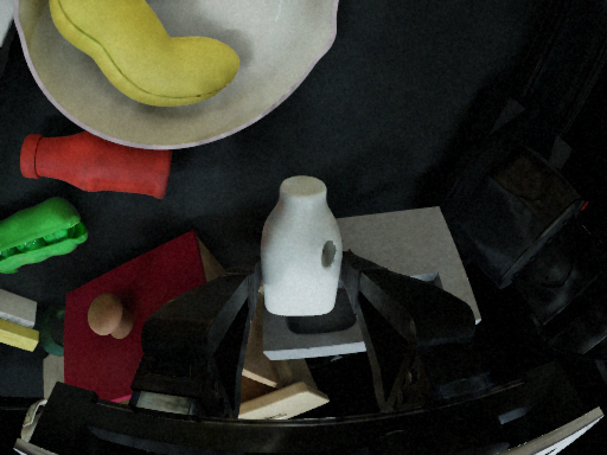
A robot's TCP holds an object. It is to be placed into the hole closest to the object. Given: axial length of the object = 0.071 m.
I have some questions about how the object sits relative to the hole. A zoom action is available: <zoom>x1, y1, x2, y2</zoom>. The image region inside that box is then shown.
<zoom>160, 110, 430, 380</zoom>
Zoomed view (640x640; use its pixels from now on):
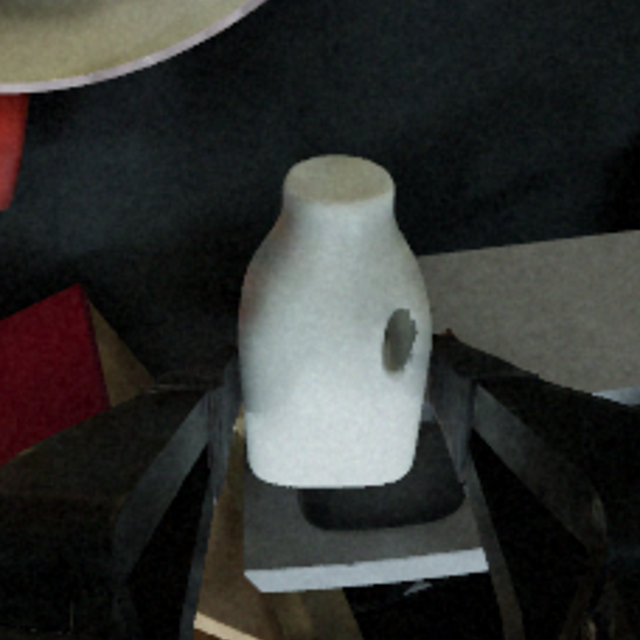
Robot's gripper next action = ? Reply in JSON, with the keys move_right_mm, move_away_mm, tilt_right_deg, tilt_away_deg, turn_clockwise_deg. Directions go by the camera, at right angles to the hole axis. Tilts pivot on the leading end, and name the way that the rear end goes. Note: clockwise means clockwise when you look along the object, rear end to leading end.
{"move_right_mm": 10.4, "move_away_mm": -4.2, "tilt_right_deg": -12, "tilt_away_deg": -14, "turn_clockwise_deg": 0}
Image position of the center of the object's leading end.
x=329, y=440
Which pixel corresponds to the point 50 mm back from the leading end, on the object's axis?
x=335, y=272
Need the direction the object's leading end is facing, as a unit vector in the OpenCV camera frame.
[-0.03, 0.81, 0.59]
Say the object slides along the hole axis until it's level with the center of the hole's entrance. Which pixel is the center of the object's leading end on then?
x=336, y=460
